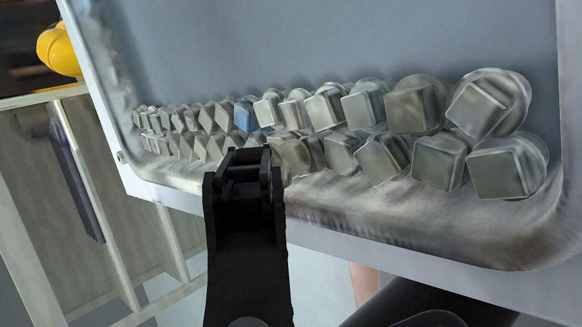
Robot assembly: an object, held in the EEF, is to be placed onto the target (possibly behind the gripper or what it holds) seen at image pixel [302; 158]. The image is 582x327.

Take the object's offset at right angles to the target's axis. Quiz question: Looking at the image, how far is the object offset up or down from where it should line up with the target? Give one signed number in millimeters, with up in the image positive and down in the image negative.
+2.4 mm
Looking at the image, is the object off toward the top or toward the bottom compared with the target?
It's off toward the top of the image.
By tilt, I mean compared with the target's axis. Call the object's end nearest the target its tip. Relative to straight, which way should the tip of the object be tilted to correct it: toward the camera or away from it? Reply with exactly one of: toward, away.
away
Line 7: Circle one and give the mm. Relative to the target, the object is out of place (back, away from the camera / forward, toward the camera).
Forward, toward the camera, 3.4 mm
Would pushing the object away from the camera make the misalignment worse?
No
